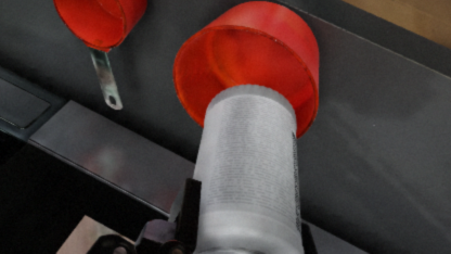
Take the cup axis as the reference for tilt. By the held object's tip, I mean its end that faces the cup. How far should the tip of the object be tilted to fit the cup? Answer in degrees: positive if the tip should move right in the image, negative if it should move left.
+13°
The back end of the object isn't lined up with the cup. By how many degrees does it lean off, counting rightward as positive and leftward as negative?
+13°
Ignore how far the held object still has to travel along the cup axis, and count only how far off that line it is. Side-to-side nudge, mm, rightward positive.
-11 mm
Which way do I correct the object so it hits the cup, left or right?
left
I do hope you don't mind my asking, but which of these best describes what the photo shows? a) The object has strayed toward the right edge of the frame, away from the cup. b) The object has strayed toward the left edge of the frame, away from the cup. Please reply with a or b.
a
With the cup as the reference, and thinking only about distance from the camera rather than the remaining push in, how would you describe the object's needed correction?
Closer to the camera
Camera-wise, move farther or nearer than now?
Nearer
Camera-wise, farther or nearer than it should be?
Farther
